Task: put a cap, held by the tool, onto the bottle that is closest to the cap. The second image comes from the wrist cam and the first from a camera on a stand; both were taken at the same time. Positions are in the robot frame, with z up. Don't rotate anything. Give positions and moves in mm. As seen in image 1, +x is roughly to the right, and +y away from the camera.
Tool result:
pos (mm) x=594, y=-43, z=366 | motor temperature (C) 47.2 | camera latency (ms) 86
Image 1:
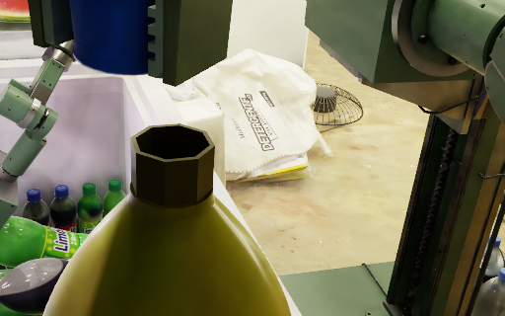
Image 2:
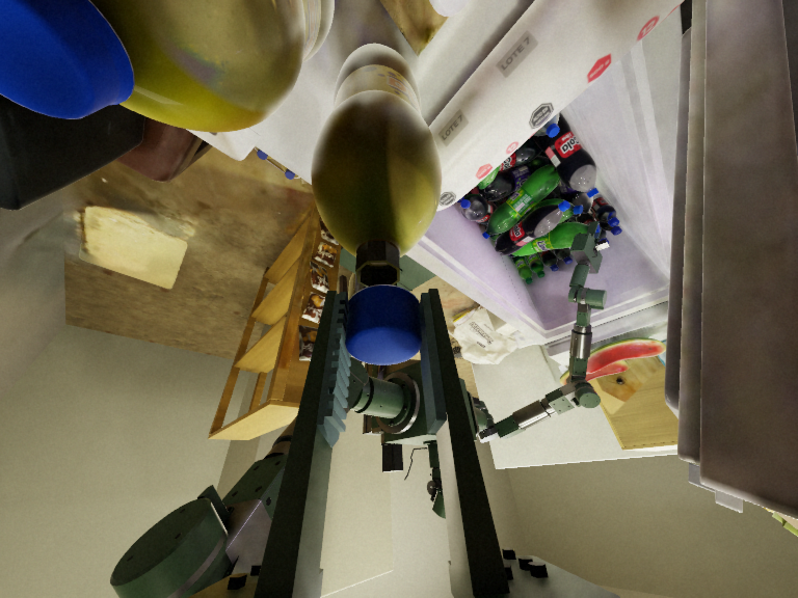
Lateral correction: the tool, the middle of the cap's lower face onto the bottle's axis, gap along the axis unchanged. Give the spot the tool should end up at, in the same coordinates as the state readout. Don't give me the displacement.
x=603, y=-33, z=366
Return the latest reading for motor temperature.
47.2 C
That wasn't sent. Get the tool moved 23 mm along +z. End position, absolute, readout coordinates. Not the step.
x=594, y=-43, z=389
